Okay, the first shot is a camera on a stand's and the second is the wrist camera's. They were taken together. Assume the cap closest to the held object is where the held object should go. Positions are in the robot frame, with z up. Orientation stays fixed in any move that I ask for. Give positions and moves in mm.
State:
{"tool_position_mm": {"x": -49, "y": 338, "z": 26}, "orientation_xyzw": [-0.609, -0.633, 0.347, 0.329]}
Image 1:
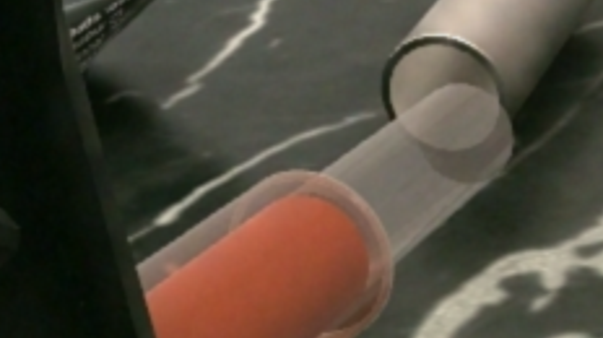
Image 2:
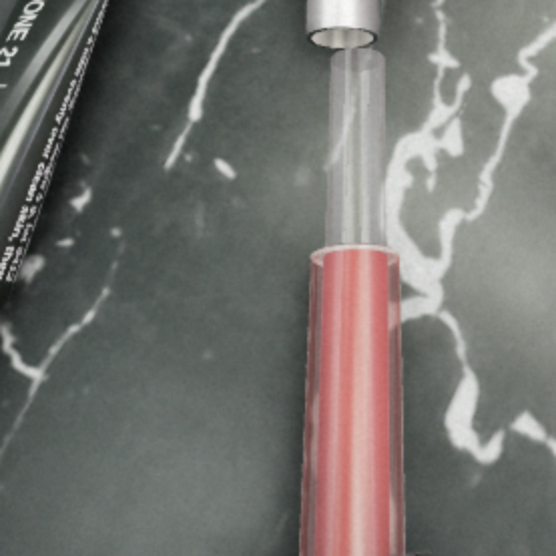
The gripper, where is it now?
{"x": -49, "y": 338, "z": 26}
